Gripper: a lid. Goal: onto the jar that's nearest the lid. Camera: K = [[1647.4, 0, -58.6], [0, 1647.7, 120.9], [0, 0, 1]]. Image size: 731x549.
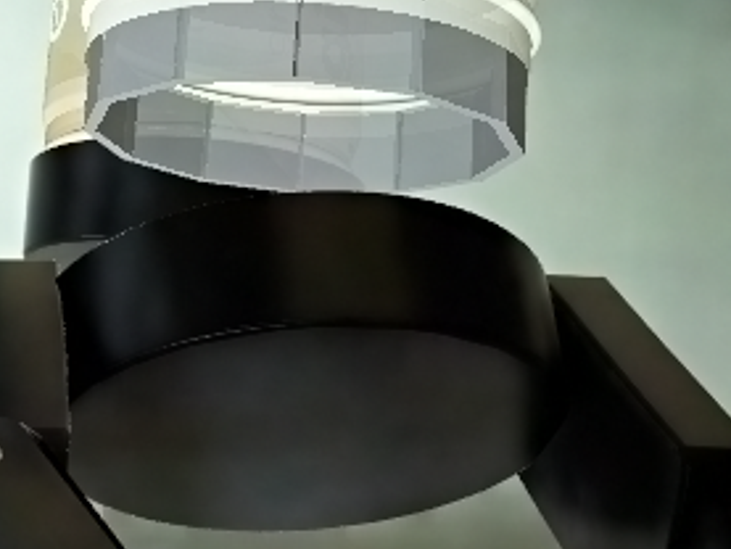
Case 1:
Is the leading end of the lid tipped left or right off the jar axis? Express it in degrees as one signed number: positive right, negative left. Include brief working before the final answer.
Leading end at (284, 320)
10 mm back along its center line: (296, 412)
If it were straight, that would be at (278, 420)
The difference has a component of 17.3 px right
At about 10.42 px/mm, that's 17.3 / 10.42 = 1.7 mm
Its back end leans asin(1.7 / 10) = 10° that way, so its leading end points left
Final answer: -10
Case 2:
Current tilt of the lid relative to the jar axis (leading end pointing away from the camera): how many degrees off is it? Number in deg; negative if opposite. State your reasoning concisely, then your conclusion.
If it were straight, the lid would be seen about 81° from end-on
It's seen about 63° from end-on
Its back end leans 81 - 63 = 18° toward the camera, so its leading end points away from the camera
Final answer: 18
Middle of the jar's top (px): (296, 142)
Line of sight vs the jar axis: 74°
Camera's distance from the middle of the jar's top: 17.4 cm
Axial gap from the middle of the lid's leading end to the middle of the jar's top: 18.6 mm
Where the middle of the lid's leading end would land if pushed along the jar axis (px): (296, 143)
